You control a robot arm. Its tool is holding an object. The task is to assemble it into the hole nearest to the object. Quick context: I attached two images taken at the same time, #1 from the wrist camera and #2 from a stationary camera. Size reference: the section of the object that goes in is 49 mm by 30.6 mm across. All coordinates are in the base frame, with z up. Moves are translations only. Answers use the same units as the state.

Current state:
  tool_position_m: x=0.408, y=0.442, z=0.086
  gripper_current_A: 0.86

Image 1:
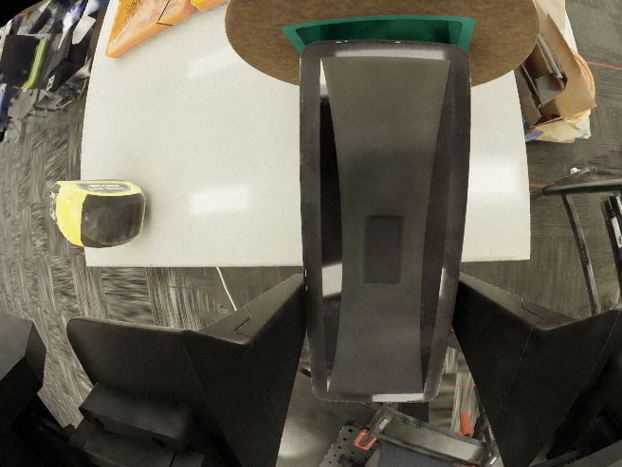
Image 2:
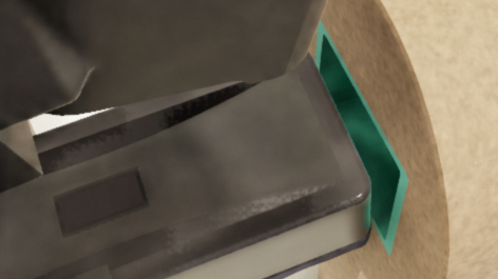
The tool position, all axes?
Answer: x=0.408, y=0.442, z=0.086
